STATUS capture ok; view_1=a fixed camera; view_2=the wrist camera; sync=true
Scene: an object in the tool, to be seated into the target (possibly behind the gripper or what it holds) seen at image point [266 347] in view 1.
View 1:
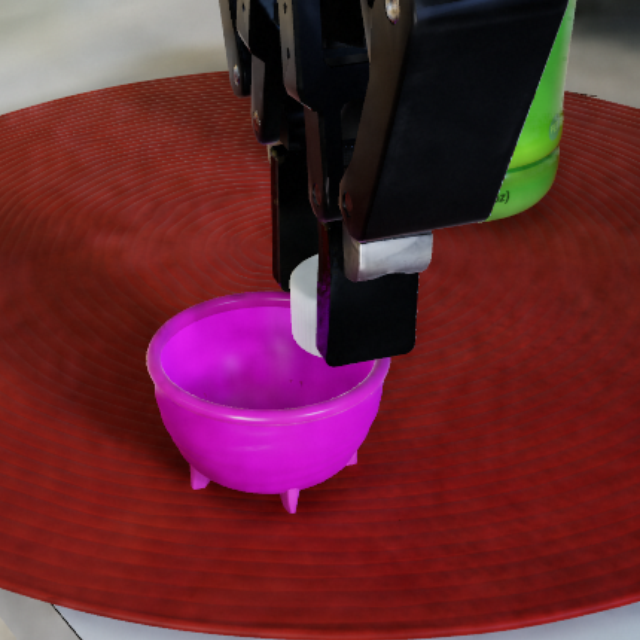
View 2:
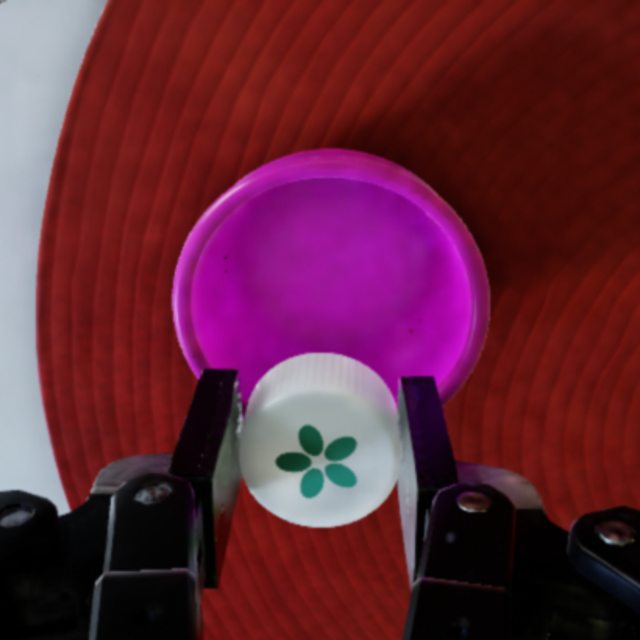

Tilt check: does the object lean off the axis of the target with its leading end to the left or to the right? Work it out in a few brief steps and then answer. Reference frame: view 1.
Leading end at (353, 330)
10 mm back along its center line: (352, 295)
If it were straight, that would be at (354, 295)
The difference has a component of 2.3 px to the left
At about 4.22 px/mm, that's 2.3 / 4.22 = 0.5 mm
Its rear end leans asin(0.5 / 10) = 3° that way, so its leading end points to the right
Final answer: Right
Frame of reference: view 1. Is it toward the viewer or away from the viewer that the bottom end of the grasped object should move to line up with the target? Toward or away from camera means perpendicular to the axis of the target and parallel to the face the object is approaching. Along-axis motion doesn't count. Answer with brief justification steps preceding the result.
View 1: leading end at (353, 330), target at (266, 347)
View 2: leading end at (321, 419), target at (329, 316)
Let g be the gap along the axis, d the offset away from view 1's camera, and s the offset to the right in view 1
s ≈ 20.9 mm
In view 1 it looks 3.9 mm out along the axis: 0.85 g + 0.52 d - 0.02 s = 3.9
In view 2 it looks -0.5 mm across the axis (right is positive): 0.96 d - 0.28 s = -0.5
Solving: g = 1.7 mm, d = 5.6 mm
Final answer: Toward
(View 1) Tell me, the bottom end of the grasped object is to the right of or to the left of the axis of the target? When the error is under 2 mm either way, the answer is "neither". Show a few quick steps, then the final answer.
Leading end at (353, 330), target at (266, 347)
Gap along the axis ≈ 1.6 mm
Pushed straight in, it lands at (352, 336)
Its miss has a component of 85.9 px to the right
Scale that way ≈ 4.11 px/mm
Offset = 85.9 / 4.11 = 20.9 mm
Final answer: Right
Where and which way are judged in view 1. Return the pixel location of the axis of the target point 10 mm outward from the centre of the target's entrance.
(266, 312)
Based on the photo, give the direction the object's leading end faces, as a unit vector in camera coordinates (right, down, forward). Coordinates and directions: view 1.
[0.15, 0.84, 0.52]
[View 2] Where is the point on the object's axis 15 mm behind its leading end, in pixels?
(319, 459)
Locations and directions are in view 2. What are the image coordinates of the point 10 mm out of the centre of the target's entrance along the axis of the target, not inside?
(328, 340)
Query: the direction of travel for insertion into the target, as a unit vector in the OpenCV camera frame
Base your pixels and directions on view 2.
[0.05, -0.45, 0.89]
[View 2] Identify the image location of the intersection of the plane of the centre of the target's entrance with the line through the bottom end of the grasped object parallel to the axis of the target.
(322, 415)
